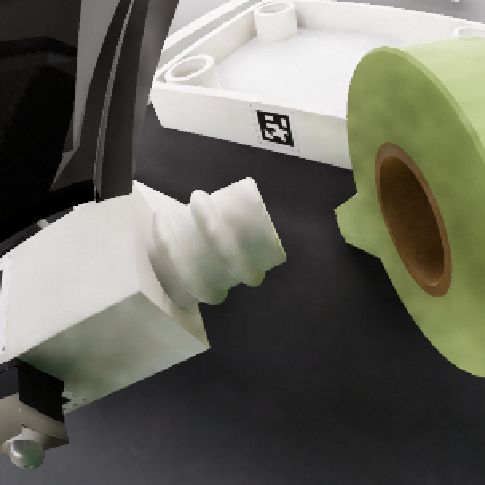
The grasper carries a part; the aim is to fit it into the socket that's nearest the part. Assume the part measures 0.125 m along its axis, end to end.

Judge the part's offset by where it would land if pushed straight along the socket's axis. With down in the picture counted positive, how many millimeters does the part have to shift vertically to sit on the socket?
11 mm
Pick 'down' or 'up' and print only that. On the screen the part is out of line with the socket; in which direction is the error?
up
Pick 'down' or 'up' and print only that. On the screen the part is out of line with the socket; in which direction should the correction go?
down
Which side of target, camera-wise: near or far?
Far.
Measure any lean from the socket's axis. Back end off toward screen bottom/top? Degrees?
Toward screen bottom, 4.2°
